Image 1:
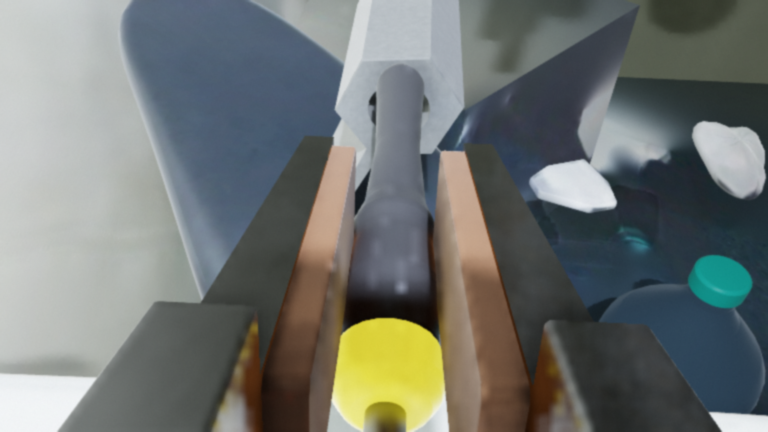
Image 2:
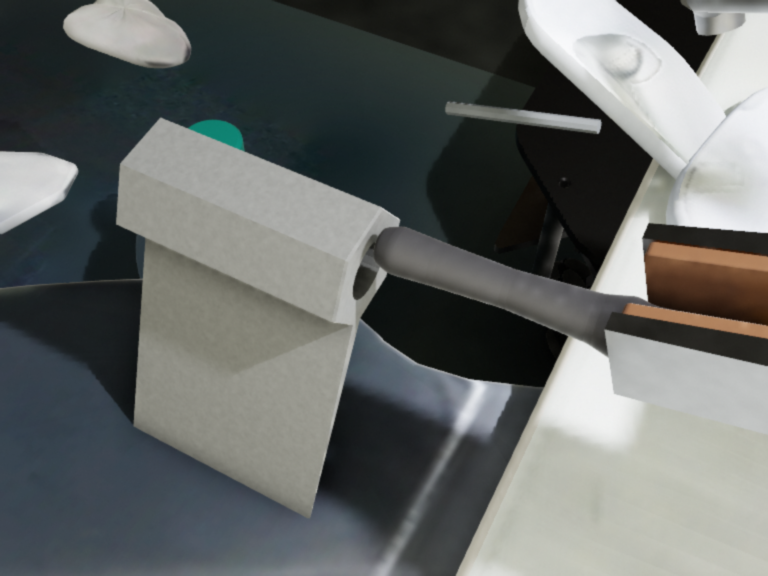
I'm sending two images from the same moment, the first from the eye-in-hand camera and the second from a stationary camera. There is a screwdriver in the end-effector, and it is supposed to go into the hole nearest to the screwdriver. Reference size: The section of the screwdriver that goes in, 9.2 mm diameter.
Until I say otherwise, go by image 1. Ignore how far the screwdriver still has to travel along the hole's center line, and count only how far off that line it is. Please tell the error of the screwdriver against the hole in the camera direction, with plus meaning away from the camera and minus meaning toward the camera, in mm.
-8.9 mm
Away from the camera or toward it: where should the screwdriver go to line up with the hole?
Away from it
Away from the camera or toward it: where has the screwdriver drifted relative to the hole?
Toward it
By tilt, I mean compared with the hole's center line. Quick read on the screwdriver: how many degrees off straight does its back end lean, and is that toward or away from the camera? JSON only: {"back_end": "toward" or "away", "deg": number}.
{"back_end": "toward", "deg": 4}
